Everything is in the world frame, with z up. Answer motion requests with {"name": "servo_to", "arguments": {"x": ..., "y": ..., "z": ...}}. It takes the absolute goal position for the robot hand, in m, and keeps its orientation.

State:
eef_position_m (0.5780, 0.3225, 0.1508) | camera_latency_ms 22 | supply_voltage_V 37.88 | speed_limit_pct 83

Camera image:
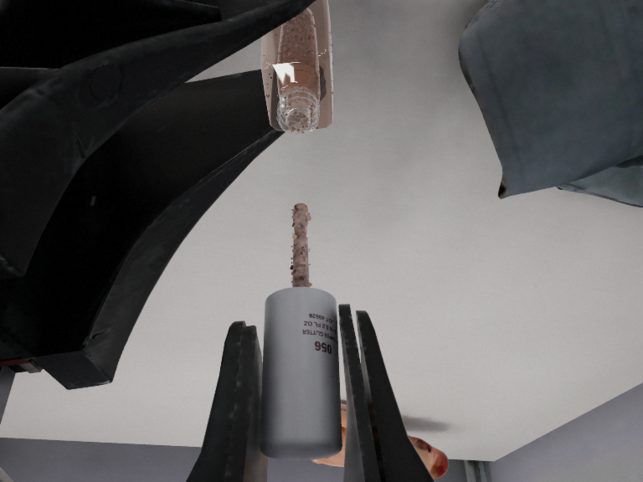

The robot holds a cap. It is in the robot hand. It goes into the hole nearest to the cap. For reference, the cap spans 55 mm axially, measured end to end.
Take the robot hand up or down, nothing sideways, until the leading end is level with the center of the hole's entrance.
{"name": "servo_to", "arguments": {"x": 0.5780, "y": 0.3225, "z": 0.1162}}
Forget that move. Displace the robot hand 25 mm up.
{"name": "servo_to", "arguments": {"x": 0.5780, "y": 0.3225, "z": 0.1758}}
